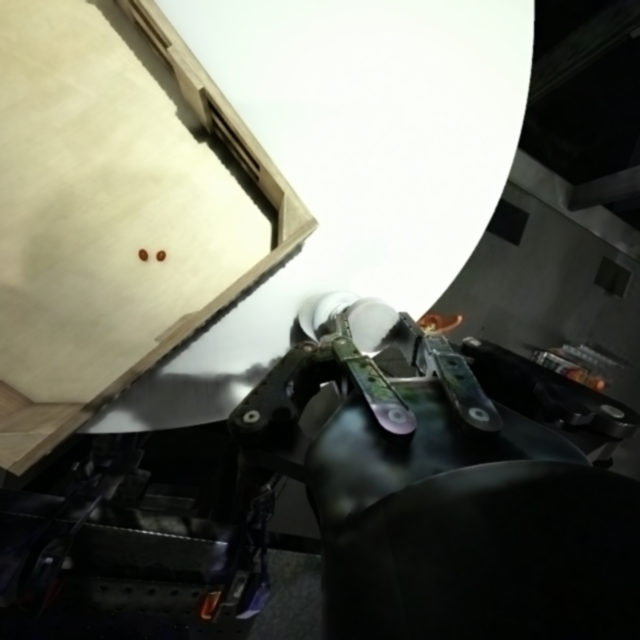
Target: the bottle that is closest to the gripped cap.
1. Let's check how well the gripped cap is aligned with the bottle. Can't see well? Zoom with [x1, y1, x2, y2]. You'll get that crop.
[330, 270, 430, 370]
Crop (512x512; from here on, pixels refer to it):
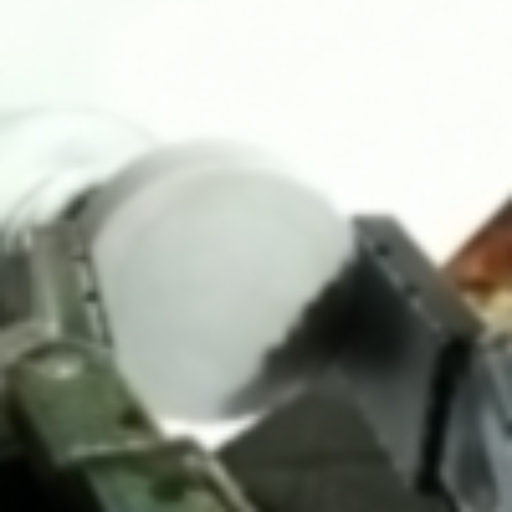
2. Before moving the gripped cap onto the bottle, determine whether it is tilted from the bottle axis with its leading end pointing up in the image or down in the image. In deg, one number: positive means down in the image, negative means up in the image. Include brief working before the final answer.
Leading end at (202, 268)
10 mm back along its center line: (217, 299)
If it were straight, that would be at (237, 277)
The difference has a component of 26.7 px down in the image
At about 7.33 px/mm, that's 26.7 / 7.33 = 3.6 mm
Its rear end leans asin(3.6 / 10) = 21° that way, so its leading end points up in the image
=> -21
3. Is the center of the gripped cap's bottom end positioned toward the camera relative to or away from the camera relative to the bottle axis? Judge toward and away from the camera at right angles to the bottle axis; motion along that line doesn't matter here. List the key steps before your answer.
Leading end at (202, 268), bottle at (131, 288)
Gap along the axis ≈ 10.5 mm
Pushed straight on, it lands at (169, 260)
Its miss has a component of 28.2 px away from the camera
Scale that way ≈ 5.94 px/mm
Offset = 28.2 / 5.94 = 4.7 mm
=> away
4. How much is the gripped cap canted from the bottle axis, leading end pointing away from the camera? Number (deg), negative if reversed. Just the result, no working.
10
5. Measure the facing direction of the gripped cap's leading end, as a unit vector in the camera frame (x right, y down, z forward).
[-0.01, -0.41, 0.91]
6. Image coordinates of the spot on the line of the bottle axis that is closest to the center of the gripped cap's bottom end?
(163, 298)
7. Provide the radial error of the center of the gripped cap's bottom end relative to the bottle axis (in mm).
7.4
